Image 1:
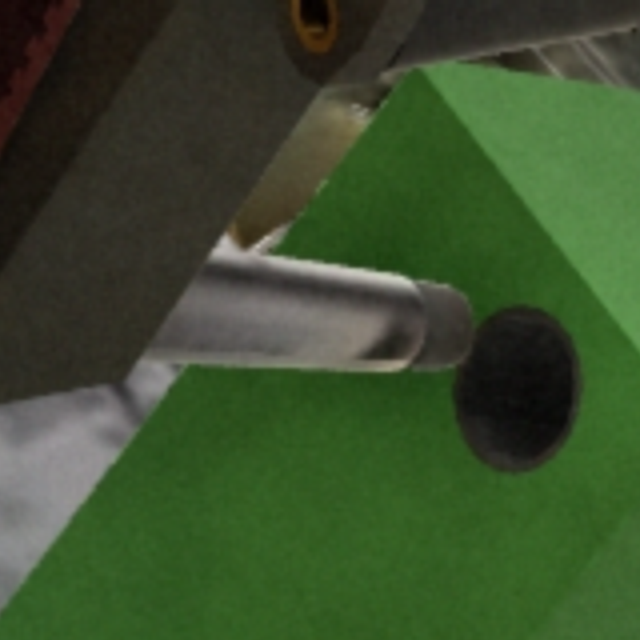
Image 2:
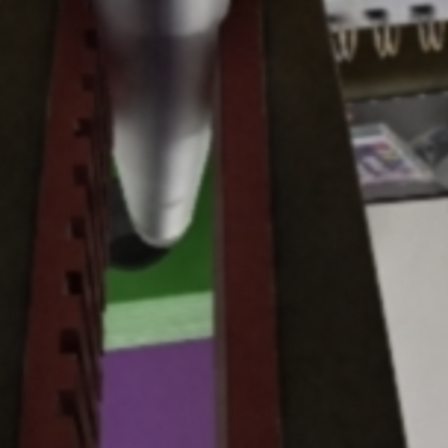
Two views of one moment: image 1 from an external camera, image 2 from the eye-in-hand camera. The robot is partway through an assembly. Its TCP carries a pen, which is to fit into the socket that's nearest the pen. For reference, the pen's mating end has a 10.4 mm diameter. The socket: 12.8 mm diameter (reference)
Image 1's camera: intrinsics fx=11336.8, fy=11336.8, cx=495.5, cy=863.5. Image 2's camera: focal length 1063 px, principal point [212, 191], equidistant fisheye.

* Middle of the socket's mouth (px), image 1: [517, 389]
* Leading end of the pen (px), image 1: [447, 328]
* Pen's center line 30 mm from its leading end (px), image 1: [215, 306]
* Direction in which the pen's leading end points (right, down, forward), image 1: [0.65, 0.03, 0.76]
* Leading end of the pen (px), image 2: [161, 222]
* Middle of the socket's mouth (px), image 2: [129, 223]
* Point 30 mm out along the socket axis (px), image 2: [124, 169]
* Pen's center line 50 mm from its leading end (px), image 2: [159, 101]
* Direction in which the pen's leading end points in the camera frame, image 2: [-0.04, 0.26, 0.96]
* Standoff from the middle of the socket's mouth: 7.8 mm
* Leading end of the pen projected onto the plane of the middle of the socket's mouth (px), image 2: [160, 233]
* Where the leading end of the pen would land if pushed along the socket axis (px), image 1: [505, 335]
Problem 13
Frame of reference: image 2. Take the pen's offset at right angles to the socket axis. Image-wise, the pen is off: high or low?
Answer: Low
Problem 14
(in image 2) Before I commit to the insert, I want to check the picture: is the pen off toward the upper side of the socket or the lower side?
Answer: It's off toward the lower side in the picture.
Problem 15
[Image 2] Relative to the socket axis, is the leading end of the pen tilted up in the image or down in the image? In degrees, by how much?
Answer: Down, 1.0°
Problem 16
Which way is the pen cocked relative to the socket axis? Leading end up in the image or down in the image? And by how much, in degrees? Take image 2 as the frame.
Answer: Down, 1.0°
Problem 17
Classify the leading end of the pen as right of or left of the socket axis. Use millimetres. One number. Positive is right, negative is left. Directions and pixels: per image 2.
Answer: 4.7
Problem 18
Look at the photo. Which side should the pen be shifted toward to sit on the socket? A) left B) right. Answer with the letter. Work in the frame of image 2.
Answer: A
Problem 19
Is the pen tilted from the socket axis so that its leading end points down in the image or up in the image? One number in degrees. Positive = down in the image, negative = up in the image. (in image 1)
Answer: -1.2
